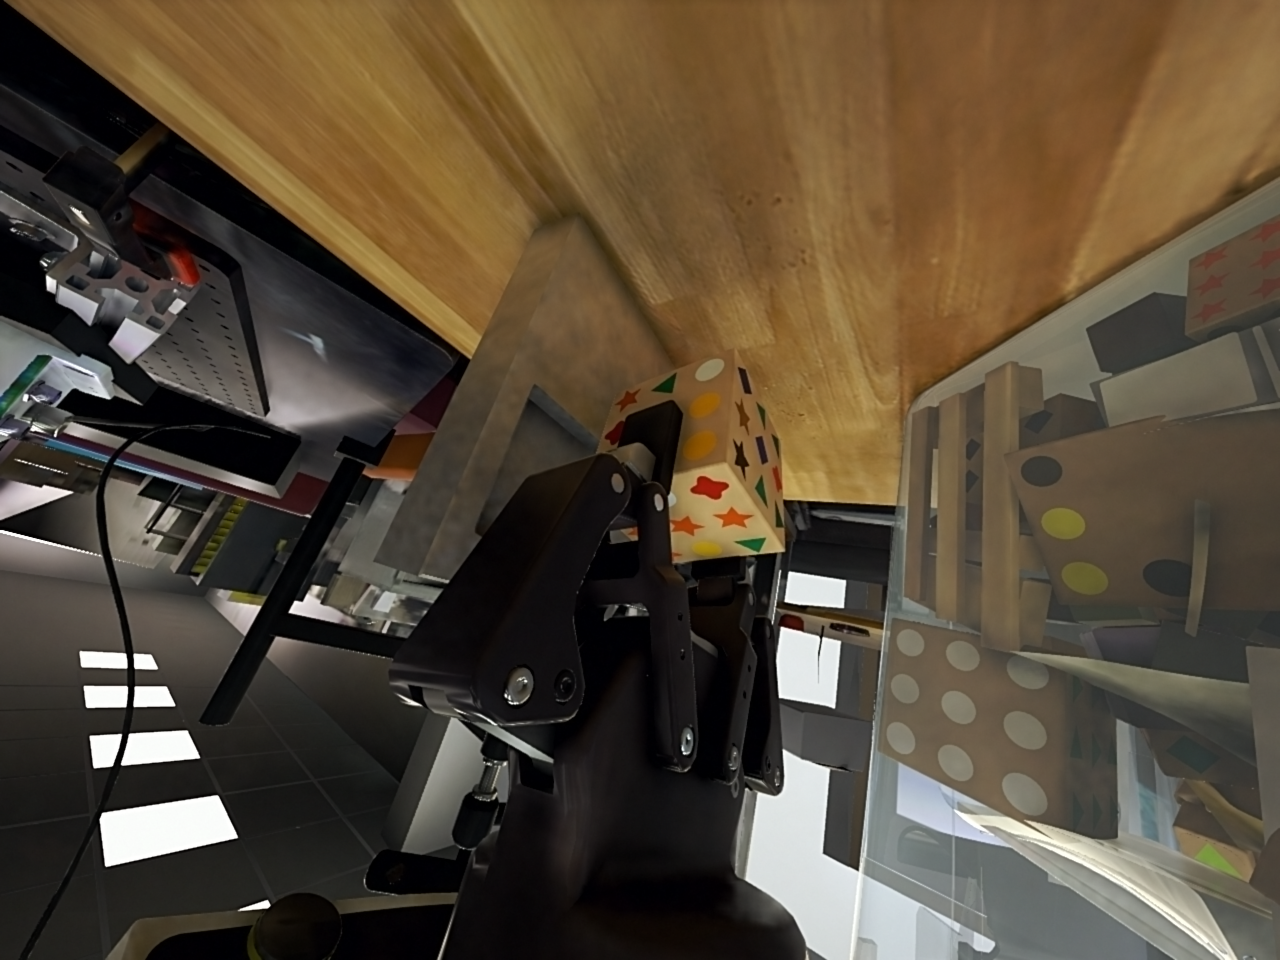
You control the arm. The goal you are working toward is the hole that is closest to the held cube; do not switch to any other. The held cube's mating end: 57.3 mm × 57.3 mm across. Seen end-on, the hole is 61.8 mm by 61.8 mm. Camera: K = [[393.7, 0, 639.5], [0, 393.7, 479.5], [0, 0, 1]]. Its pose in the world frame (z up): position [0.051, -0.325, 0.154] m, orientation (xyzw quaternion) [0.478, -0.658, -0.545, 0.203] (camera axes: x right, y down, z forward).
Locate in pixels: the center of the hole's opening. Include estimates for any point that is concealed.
(558, 486)
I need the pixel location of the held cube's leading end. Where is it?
(635, 480)
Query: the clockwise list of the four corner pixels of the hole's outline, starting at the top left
(534, 382), (615, 454), (578, 573), (471, 533)
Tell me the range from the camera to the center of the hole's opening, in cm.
17.1 cm
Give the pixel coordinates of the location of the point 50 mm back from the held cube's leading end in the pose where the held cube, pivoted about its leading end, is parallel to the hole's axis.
(745, 486)
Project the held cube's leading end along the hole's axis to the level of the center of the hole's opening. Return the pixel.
(596, 477)
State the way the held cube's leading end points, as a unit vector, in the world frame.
[-0.11, 0.97, 0.22]
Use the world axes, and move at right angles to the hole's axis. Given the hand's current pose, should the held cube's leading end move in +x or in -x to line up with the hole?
+x
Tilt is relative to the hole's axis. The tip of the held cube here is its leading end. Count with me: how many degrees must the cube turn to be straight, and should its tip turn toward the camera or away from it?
2 degrees, toward the camera.
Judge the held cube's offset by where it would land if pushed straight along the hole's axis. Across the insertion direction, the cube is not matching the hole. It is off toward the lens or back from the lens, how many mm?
Back from the lens, 25.7 mm.
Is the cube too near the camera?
No
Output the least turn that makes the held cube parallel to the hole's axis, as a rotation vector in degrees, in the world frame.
[-13, 0, -7]
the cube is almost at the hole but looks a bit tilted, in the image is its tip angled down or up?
its tip is angled down.
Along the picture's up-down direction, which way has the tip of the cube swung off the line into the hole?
Downward
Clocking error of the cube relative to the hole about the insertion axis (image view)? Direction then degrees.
CW 12 deg
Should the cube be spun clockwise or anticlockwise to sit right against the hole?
anticlockwise
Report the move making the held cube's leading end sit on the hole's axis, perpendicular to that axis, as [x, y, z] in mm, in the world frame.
[22.1, 0.0, 14.1]
